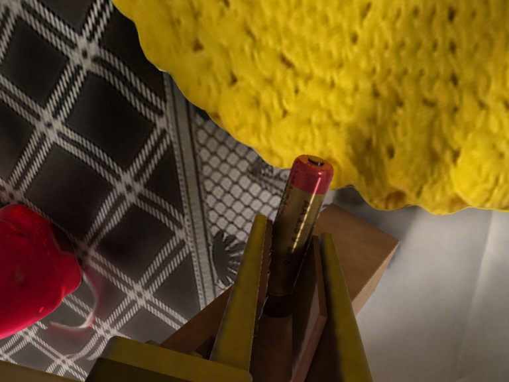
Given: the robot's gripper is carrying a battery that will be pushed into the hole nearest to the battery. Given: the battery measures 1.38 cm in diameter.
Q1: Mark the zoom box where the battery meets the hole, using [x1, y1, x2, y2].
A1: [170, 170, 350, 350]
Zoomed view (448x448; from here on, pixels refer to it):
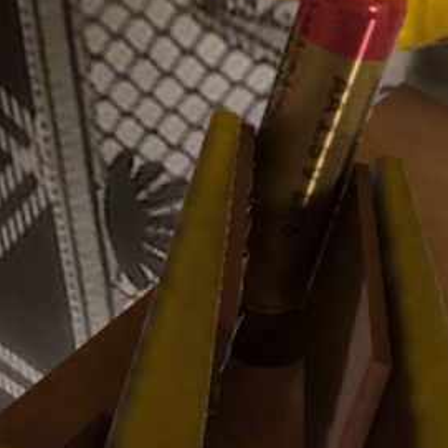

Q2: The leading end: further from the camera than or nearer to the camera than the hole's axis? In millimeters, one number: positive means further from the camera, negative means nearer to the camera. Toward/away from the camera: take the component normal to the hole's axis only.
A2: 3

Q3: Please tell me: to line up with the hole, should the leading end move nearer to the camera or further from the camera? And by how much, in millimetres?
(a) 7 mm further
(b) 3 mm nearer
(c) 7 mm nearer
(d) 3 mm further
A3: b

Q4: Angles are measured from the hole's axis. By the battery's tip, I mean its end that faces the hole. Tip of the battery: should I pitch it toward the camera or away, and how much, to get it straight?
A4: Away, 8.8°

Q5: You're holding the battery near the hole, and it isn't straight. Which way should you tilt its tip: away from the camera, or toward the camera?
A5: away

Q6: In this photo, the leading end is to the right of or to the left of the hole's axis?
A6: Left

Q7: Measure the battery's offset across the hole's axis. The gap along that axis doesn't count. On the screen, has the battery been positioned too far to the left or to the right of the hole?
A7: It has been positioned too far to the left.
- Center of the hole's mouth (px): (256, 323)
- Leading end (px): (257, 285)
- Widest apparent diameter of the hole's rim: 115 px
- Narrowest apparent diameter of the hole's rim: 80 px
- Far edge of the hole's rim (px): (269, 286)
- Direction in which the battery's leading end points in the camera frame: [-0.26, 0.88, 0.40]
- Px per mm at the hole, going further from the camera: 4.8
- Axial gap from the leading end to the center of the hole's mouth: 4 mm
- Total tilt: 8.8°
